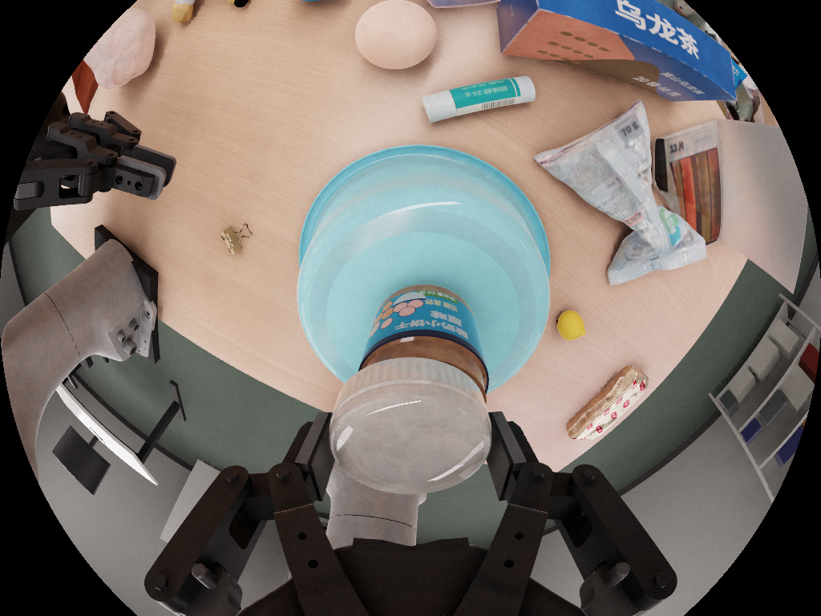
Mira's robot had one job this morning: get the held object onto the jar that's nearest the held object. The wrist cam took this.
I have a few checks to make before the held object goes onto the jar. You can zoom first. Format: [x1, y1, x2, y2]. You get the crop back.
[260, 200, 570, 510]
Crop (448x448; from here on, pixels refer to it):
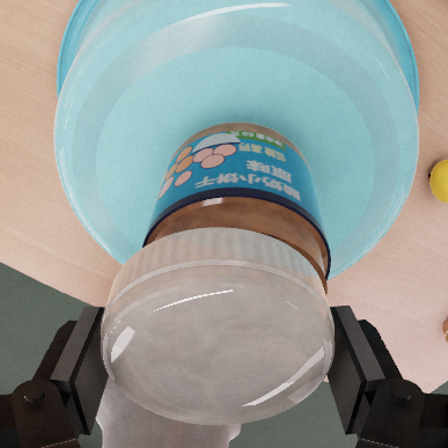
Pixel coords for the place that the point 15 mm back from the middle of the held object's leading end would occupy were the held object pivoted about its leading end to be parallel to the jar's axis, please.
(214, 353)
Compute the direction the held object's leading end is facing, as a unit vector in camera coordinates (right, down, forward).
[0.00, -0.40, 0.92]
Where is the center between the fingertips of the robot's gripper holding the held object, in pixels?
(217, 331)
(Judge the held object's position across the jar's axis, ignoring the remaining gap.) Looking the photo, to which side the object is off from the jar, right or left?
Left
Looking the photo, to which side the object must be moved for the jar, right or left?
Right
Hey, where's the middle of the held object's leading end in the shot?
(217, 315)
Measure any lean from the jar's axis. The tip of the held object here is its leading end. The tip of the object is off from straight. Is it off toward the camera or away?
away
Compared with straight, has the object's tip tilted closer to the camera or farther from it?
Farther from the camera.
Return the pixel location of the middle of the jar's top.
(234, 299)
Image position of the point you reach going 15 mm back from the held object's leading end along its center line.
(217, 350)
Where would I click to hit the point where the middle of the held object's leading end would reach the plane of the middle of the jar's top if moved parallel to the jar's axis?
(218, 300)
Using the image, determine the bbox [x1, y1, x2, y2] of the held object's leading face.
[111, 226, 324, 376]
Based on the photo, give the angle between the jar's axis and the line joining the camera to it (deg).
50
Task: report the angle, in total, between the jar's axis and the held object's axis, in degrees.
8
